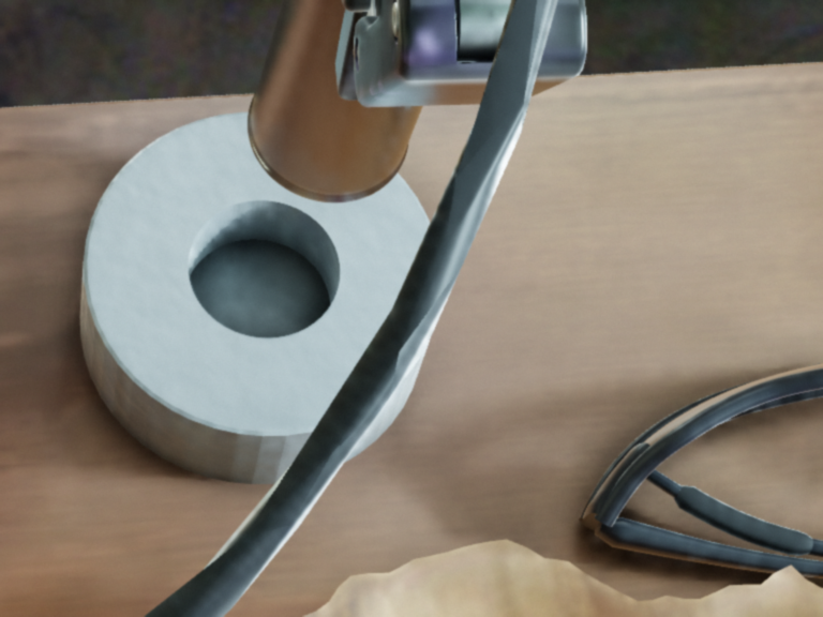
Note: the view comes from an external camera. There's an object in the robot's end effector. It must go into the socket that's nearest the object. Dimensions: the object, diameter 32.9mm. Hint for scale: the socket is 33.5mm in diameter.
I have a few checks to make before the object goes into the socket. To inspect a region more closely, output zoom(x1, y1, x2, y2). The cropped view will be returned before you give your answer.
zoom(0, 0, 480, 480)
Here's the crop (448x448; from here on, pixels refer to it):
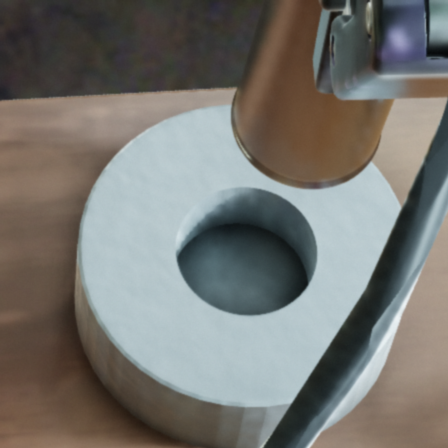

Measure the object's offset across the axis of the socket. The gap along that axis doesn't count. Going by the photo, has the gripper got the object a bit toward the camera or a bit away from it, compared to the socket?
A bit away from the camera, 3.8 mm.

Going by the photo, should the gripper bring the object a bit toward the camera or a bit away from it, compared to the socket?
A bit toward the camera, 3.8 mm.

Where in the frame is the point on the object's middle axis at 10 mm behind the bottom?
(313, 99)

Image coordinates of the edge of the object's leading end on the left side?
(231, 104)

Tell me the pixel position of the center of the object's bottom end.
(305, 122)

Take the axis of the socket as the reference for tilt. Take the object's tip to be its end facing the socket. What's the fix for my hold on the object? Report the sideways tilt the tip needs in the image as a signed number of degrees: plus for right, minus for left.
3°

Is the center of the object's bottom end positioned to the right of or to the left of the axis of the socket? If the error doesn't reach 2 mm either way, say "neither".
right

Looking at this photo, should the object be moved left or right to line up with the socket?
It should be moved left.

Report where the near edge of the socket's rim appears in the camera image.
(233, 313)

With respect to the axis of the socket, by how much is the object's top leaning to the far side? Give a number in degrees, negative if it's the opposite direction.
1

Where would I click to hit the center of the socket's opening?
(246, 250)

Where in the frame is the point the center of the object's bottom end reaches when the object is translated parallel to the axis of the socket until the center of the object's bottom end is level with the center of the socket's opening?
(278, 242)

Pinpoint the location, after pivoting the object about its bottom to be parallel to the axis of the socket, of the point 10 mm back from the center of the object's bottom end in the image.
(311, 99)
